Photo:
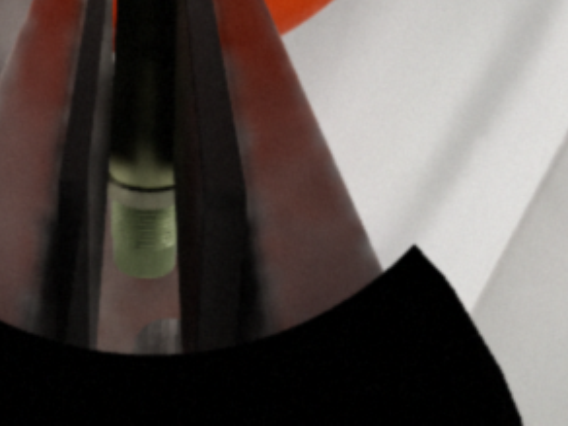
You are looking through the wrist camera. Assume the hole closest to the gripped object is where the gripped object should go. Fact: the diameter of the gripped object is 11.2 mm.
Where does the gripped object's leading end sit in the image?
[144, 263]

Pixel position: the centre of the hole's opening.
[173, 352]

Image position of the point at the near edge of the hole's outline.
[171, 388]

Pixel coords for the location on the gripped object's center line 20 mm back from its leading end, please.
[147, 121]

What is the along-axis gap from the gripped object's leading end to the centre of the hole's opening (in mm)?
21.1

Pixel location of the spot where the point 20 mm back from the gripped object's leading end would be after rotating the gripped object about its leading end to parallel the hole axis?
[151, 148]

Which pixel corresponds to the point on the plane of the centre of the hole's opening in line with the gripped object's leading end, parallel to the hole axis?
[138, 365]

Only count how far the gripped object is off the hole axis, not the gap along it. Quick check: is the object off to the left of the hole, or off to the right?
It's off to the left.

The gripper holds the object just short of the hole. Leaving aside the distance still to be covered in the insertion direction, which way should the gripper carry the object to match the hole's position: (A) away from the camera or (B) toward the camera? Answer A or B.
A

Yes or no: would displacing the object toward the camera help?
No

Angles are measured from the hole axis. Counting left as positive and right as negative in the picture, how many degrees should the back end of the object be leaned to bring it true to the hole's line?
-3°

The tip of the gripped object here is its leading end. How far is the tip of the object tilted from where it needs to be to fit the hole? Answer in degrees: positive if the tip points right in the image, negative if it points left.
+3°

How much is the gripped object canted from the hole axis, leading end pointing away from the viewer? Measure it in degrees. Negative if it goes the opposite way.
-20

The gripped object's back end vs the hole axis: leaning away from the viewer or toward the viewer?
away
